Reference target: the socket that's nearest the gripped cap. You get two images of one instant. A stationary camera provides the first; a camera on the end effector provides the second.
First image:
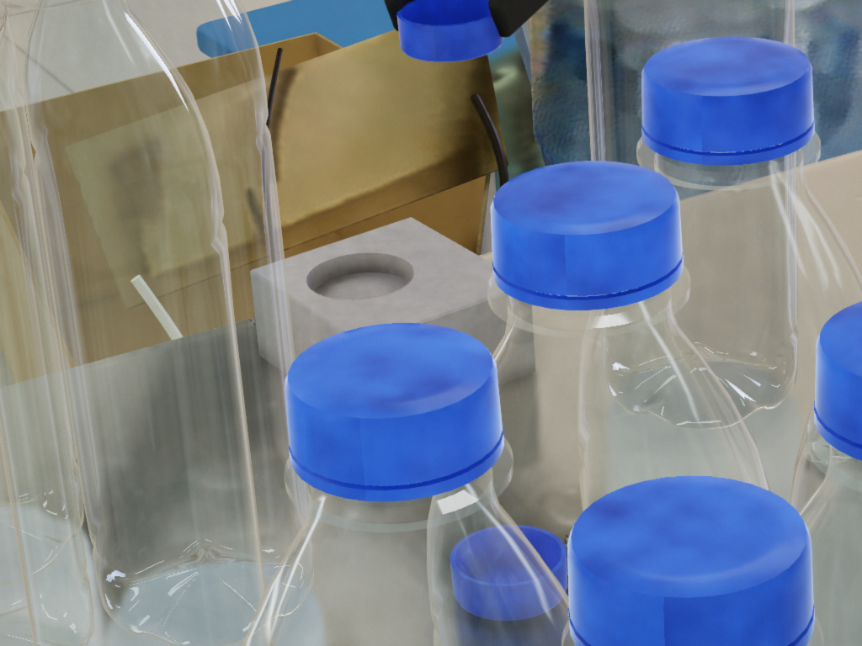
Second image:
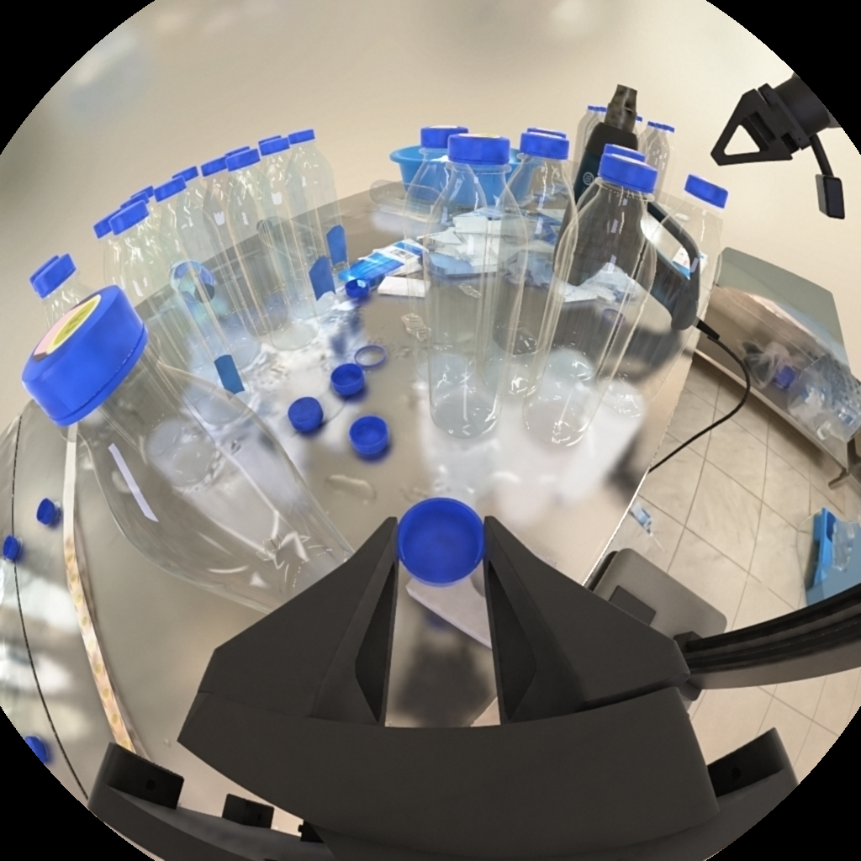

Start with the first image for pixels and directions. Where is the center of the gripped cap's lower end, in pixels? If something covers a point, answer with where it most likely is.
[452, 46]

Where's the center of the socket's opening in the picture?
[360, 275]

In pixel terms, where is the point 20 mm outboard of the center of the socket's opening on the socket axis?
[354, 214]

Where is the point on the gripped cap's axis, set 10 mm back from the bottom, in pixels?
[449, 12]

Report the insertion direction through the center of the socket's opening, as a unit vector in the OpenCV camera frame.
[0.07, 0.89, 0.44]

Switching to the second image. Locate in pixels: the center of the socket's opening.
[499, 573]

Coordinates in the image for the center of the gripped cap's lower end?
[440, 547]

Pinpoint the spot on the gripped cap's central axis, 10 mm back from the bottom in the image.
[440, 539]

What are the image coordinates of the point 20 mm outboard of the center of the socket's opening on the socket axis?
[505, 564]

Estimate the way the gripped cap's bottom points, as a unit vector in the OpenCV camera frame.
[0.01, 0.57, 0.82]

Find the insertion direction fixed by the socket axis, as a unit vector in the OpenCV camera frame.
[0.03, 0.59, 0.81]

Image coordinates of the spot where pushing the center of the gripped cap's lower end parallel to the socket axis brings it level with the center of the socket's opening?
[440, 586]

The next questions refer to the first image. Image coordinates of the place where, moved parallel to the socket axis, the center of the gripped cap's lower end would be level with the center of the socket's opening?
[468, 277]

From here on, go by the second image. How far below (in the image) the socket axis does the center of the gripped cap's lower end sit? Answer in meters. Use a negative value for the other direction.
0.006

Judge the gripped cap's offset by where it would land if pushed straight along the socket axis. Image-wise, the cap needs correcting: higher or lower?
Higher

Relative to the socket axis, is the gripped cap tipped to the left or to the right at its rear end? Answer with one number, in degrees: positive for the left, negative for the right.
-1
